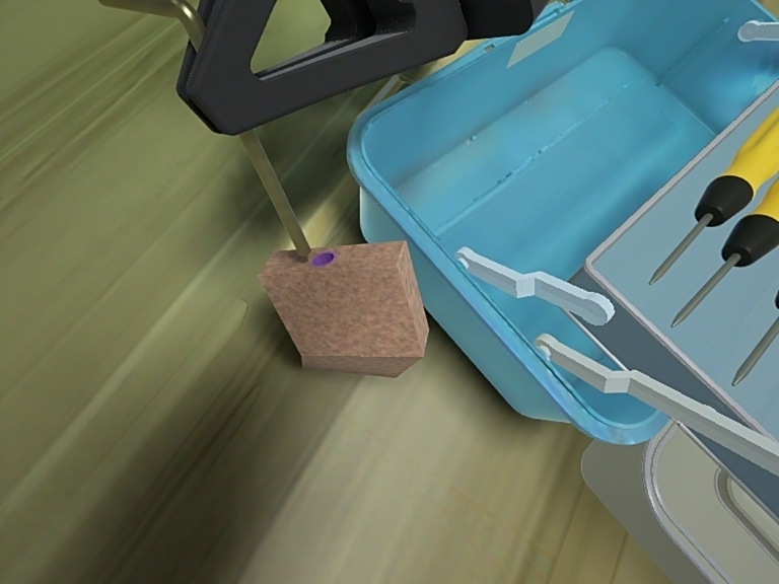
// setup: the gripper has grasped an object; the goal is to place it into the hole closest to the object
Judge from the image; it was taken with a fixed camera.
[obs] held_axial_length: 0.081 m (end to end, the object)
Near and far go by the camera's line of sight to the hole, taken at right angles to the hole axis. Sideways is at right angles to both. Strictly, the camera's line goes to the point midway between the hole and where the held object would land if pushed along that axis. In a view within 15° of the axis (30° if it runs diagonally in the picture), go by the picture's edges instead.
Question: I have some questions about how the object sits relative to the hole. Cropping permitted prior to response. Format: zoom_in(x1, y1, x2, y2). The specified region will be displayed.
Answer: zoom_in(240, 160, 370, 290)
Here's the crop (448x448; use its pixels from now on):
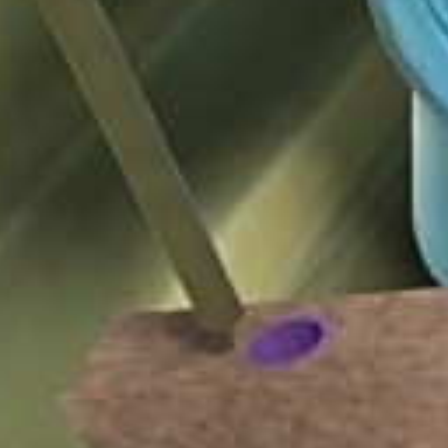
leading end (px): (223, 318)
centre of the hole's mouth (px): (287, 341)
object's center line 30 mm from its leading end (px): (82, 36)
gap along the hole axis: 4.1 mm
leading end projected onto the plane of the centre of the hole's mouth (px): (238, 351)
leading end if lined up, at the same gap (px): (273, 307)

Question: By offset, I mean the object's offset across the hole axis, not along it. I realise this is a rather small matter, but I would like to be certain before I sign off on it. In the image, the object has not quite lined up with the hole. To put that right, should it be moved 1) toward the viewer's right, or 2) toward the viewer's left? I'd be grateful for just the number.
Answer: 1

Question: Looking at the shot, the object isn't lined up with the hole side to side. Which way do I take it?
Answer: Right

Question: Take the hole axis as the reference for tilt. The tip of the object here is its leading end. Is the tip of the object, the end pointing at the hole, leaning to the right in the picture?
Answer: Yes

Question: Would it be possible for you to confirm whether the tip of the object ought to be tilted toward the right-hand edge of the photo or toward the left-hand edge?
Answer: It ought to be tilted toward the left-hand edge.
